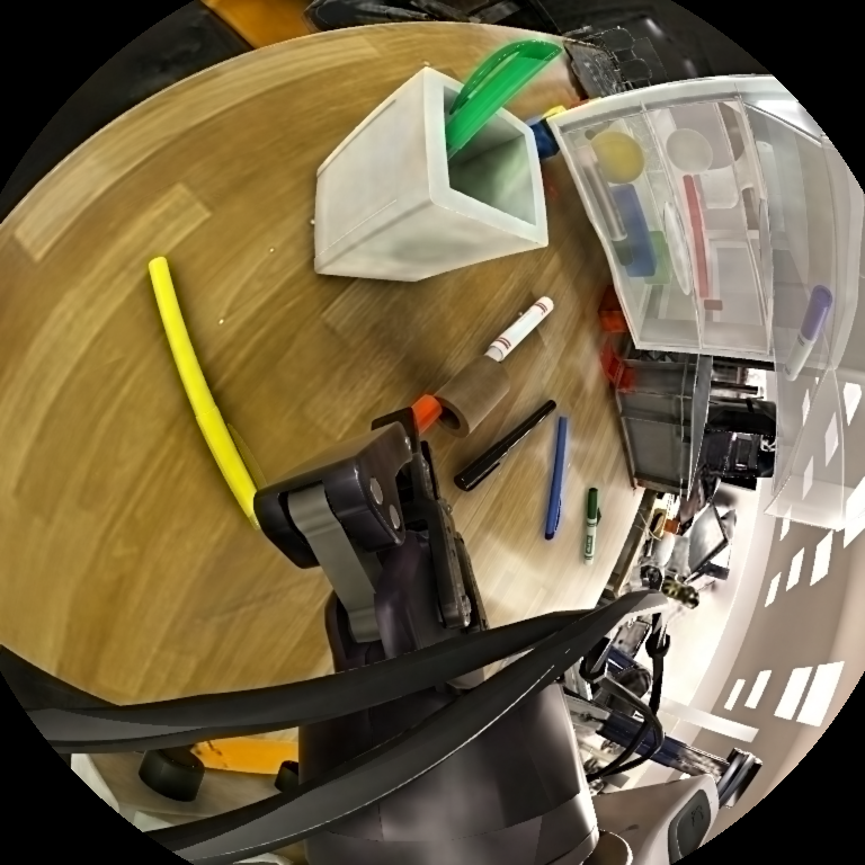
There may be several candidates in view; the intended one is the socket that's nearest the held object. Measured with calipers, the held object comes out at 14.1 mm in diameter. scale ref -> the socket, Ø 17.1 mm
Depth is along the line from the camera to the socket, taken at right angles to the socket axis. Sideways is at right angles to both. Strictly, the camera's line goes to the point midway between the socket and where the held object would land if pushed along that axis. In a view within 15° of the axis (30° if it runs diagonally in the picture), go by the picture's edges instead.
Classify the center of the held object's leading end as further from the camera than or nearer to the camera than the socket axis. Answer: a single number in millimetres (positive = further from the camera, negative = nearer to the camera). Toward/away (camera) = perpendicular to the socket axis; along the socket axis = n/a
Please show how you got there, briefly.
Leading end at (432, 404), socket at (448, 417)
Gap along the axis ≈ 0.1 mm
Pushed straight in, it lands at (432, 404)
Its miss has a component of 1.3 px further from the camera
Scale that way ≈ 0.85 px/mm
Offset = 1.3 / 0.85 = 1.5 mm
=> 1.5
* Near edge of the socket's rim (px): (453, 412)
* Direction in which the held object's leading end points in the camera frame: [0.64, -0.64, 0.42]
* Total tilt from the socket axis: 0°
